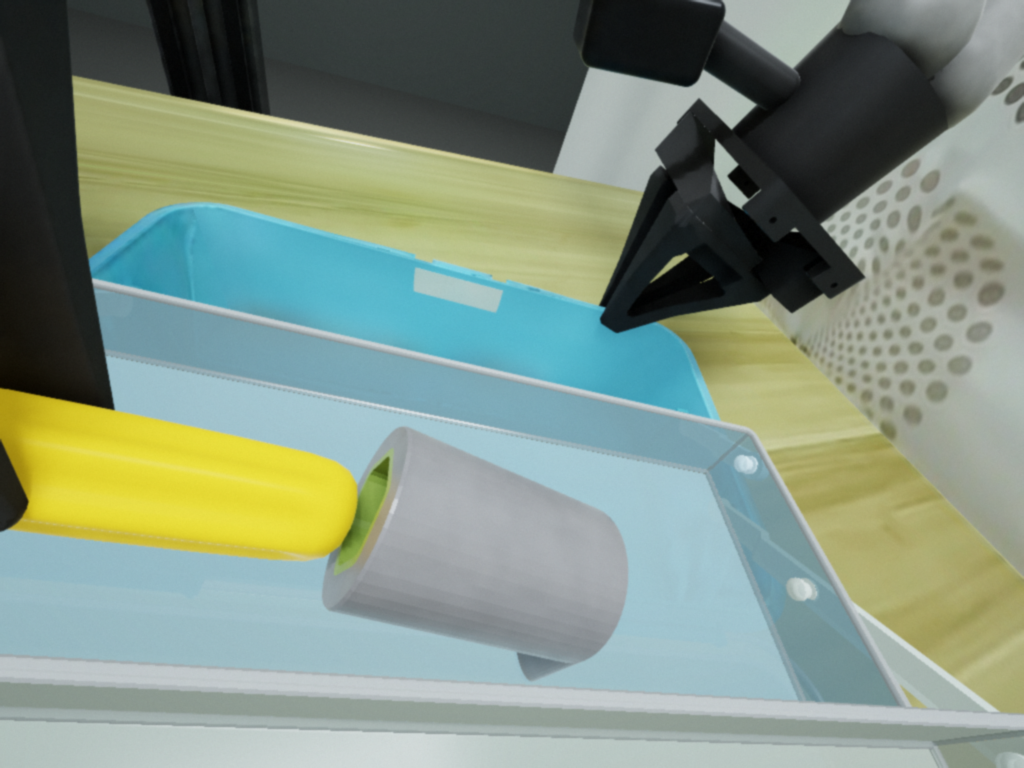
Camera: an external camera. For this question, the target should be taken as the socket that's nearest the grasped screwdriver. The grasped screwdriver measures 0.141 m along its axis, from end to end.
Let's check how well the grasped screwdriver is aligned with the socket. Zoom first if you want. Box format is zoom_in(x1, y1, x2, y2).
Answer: zoom_in(10, 220, 460, 670)
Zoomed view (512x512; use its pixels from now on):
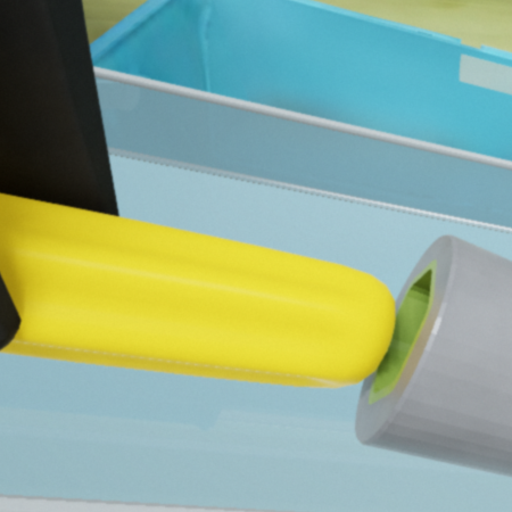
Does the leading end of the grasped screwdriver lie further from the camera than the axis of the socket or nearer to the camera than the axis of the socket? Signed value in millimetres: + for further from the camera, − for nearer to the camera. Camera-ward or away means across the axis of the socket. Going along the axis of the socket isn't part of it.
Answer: 4
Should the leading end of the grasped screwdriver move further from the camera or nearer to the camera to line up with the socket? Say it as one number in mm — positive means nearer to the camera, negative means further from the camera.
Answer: 4
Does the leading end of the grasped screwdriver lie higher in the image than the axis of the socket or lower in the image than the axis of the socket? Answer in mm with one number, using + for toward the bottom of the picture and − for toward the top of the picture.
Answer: 2
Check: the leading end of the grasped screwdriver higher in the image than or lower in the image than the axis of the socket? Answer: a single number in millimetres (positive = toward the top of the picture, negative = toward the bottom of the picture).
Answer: -2
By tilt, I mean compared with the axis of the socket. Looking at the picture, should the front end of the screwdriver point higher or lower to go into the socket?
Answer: lower
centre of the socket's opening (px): [403, 328]
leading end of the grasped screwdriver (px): [388, 335]
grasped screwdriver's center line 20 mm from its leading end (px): [246, 312]
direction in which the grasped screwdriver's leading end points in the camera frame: [0.85, 0.30, 0.43]
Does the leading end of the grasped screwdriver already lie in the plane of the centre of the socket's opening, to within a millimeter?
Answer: yes
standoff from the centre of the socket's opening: 1 mm
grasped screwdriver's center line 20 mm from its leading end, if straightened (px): [255, 292]
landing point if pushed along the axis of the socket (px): [393, 336]
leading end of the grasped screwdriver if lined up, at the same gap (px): [398, 327]
